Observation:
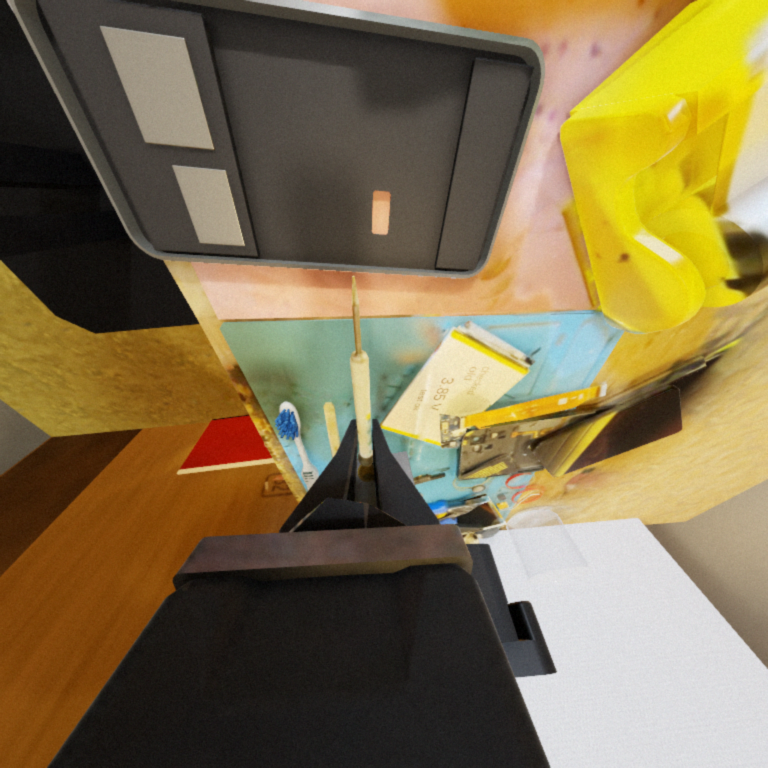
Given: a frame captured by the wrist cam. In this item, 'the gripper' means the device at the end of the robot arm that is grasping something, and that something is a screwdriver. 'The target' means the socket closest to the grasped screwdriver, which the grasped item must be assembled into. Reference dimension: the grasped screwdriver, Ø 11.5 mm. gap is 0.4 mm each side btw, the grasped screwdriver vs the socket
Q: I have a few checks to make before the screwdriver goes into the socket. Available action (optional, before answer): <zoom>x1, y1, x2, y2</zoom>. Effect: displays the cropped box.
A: <zoom>340, 410, 440, 510</zoom>
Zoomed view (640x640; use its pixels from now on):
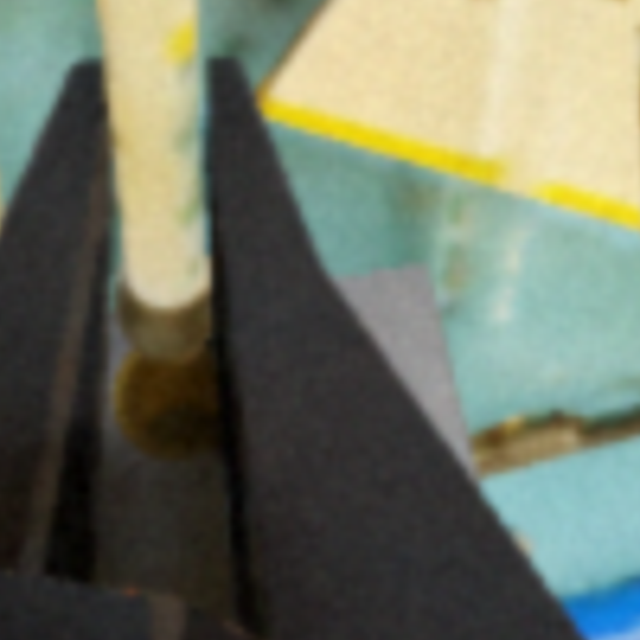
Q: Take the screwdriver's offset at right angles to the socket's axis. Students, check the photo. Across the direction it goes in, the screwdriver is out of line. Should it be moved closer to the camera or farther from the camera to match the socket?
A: Closer
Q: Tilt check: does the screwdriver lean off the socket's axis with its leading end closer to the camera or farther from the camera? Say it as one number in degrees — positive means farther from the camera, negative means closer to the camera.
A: -6
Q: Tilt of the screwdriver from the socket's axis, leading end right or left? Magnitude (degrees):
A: left, 1°
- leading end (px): (169, 329)
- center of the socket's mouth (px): (177, 393)
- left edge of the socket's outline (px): (123, 401)
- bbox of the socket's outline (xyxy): [123, 339, 231, 449]
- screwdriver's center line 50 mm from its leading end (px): (150, 72)
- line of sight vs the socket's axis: 18°
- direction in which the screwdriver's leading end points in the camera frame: [-0.02, 0.70, 0.71]
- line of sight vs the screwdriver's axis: 26°
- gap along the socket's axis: 3.7 mm
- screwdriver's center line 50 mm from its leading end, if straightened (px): (147, 124)
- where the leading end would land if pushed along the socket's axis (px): (170, 340)
